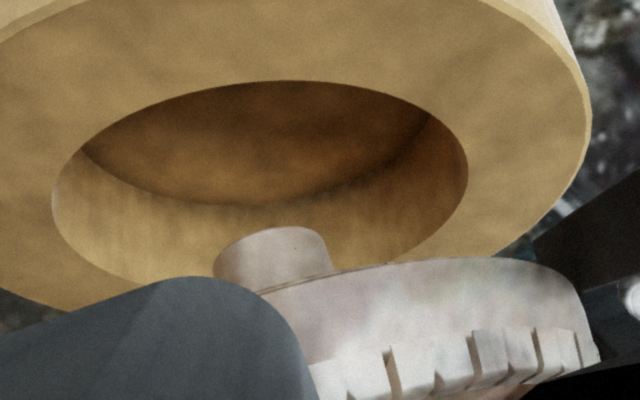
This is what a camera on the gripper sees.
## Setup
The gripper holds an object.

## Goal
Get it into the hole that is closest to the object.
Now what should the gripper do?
Swing the object's rear end 9 deg to the left, pivoting on its leading end. Move the object 5.6 mm away from the viewer. Then slide it straight in.
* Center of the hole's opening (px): (267, 212)
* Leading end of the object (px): (268, 256)
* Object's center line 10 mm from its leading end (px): (283, 309)
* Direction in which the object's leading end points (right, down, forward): [-0.28, -0.81, 0.51]
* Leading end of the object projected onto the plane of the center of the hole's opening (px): (262, 197)
